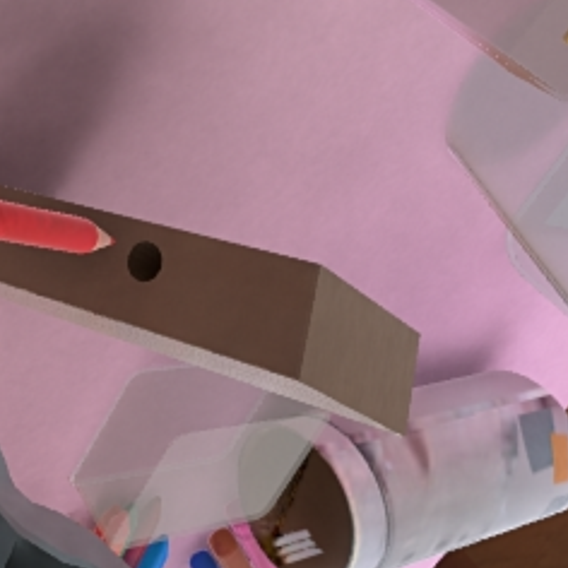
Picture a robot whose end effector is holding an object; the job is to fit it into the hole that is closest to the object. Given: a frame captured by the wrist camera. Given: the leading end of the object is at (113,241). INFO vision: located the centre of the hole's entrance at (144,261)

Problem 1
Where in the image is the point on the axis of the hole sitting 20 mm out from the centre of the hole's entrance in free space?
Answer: (100,236)
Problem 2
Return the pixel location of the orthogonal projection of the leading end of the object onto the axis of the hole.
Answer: (130,253)
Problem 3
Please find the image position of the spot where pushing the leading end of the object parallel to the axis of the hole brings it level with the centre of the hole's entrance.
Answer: (128,249)
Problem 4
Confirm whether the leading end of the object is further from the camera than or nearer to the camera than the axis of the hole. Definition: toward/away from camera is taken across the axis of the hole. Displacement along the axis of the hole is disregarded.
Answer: Further
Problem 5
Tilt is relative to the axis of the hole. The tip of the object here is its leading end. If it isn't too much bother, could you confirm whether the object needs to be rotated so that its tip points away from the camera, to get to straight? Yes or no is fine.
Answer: No
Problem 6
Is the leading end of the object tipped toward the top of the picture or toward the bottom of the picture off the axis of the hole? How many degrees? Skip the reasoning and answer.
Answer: Up, 9 degrees
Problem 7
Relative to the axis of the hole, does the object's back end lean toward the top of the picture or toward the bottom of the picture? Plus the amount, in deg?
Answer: Down, 9 degrees
